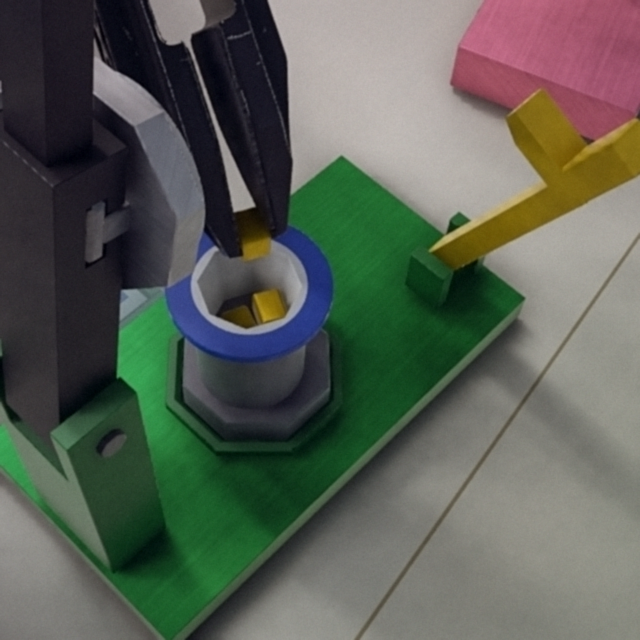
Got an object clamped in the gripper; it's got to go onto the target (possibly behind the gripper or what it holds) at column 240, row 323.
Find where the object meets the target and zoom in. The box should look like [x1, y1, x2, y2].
[130, 190, 330, 390]
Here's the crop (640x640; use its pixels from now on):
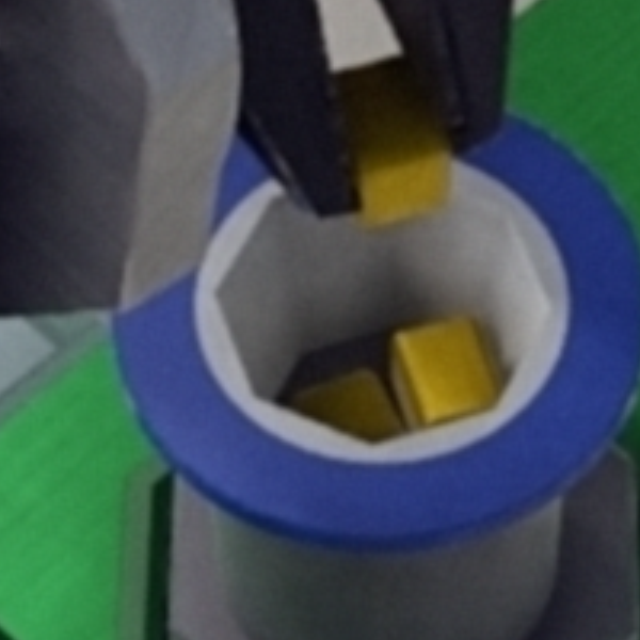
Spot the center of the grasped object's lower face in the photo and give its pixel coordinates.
(384, 168)
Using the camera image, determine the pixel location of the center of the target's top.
(353, 426)
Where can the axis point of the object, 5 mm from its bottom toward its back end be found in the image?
(384, 132)
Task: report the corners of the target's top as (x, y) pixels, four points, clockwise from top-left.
(285, 392), (370, 359), (423, 460), (336, 493)
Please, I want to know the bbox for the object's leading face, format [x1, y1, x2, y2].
[314, 101, 454, 237]
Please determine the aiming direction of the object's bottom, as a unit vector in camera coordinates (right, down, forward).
[-0.05, 0.50, 0.86]
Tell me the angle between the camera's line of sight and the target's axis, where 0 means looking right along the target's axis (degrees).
31
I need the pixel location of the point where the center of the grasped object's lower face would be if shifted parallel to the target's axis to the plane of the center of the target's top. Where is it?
(388, 378)
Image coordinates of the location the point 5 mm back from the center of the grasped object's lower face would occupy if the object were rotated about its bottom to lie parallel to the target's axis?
(383, 132)
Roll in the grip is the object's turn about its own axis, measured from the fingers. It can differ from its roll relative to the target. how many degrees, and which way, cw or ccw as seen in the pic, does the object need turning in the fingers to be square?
7° ccw
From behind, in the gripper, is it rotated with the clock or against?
with
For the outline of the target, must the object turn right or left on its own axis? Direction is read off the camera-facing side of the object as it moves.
Right
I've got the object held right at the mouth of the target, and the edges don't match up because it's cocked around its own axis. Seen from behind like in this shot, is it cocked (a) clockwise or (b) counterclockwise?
a
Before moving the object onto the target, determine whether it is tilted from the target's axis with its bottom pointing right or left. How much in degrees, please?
0°
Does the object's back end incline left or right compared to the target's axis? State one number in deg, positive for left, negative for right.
0
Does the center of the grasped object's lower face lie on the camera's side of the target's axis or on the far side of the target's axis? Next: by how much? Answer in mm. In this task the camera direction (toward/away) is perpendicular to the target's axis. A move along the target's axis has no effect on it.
4.8 mm to the far side
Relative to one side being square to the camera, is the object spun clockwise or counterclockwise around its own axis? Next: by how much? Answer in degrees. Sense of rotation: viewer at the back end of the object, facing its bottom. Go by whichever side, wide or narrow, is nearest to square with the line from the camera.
18° counterclockwise
